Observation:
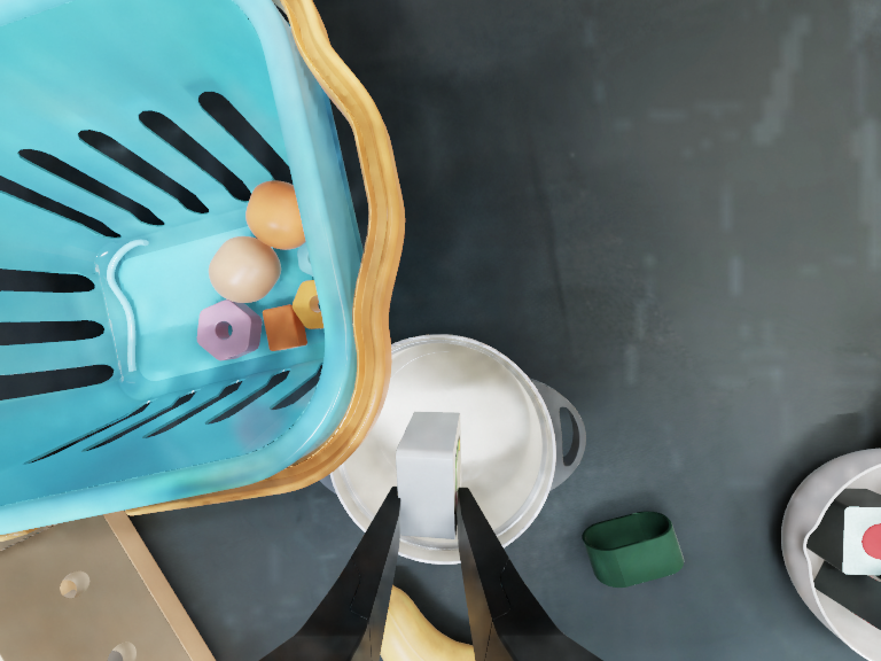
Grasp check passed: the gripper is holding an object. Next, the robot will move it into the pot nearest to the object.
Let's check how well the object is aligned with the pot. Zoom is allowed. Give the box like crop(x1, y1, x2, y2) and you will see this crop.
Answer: crop(260, 210, 690, 640)
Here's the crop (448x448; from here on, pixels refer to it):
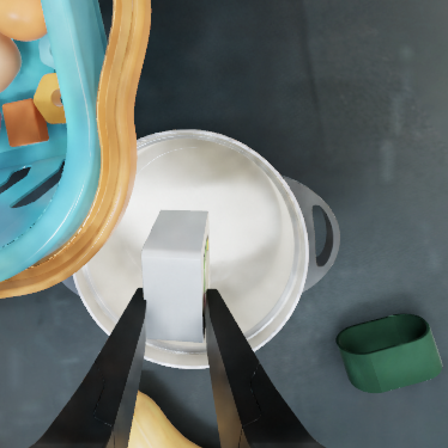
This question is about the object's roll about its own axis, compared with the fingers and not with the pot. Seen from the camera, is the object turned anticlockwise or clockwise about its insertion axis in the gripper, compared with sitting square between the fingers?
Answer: Anticlockwise
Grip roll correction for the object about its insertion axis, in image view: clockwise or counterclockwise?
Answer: clockwise
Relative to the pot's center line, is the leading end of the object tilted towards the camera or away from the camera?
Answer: towards
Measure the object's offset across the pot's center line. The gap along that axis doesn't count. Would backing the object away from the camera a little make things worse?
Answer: No
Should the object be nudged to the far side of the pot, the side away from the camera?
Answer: Yes
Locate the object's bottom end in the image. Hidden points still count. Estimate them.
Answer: (186, 246)
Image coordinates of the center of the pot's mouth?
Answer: (185, 249)
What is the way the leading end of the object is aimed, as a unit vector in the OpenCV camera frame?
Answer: [0.13, -0.21, 0.97]
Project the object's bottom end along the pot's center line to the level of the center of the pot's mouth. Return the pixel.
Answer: (188, 239)
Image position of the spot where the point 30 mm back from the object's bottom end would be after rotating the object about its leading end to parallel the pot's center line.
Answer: (178, 274)
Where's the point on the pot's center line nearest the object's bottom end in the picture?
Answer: (183, 257)
